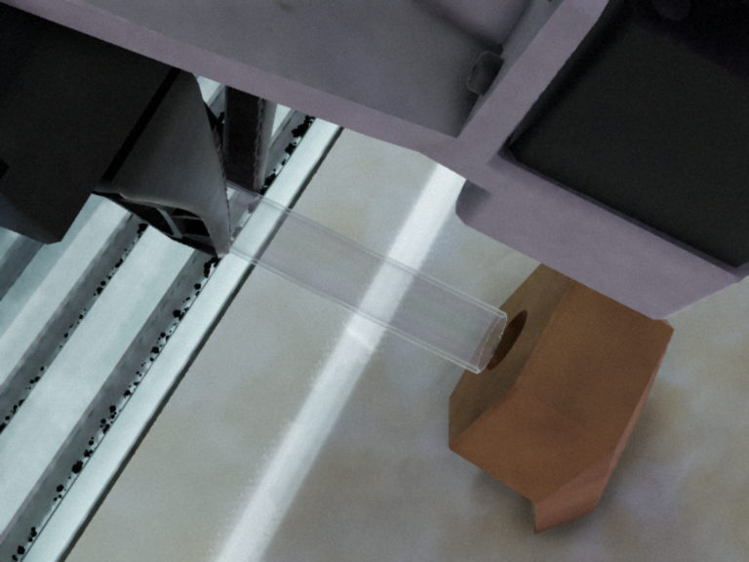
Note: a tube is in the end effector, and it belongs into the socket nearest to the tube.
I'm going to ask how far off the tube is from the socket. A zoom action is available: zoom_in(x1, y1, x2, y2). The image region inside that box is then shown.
zoom_in(280, 140, 650, 510)
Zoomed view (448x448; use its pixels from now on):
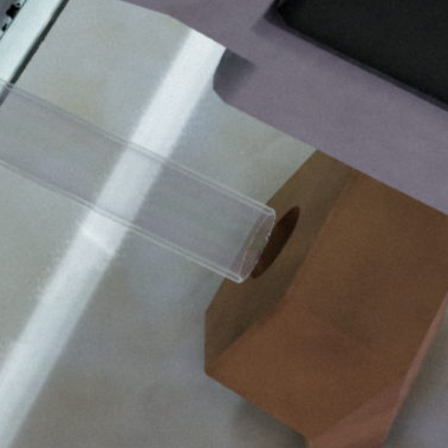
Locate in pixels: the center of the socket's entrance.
[274, 242]
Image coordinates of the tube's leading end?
[256, 246]
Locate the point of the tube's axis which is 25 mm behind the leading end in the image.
[135, 188]
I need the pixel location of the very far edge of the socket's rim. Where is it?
[266, 237]
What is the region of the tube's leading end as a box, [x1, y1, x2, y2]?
[237, 209, 275, 283]
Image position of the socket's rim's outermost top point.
[298, 206]
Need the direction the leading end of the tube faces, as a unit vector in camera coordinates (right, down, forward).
[0.90, 0.44, 0.03]
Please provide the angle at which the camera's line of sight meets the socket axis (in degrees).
77°
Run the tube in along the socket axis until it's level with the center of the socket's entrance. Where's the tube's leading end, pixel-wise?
[269, 254]
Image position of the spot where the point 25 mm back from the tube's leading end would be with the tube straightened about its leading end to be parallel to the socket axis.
[143, 174]
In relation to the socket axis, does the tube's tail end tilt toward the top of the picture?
no
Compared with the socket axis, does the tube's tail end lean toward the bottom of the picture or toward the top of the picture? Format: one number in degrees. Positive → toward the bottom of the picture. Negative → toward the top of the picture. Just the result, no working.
7
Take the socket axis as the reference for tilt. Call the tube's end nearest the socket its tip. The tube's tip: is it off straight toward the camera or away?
Toward, by 2°.
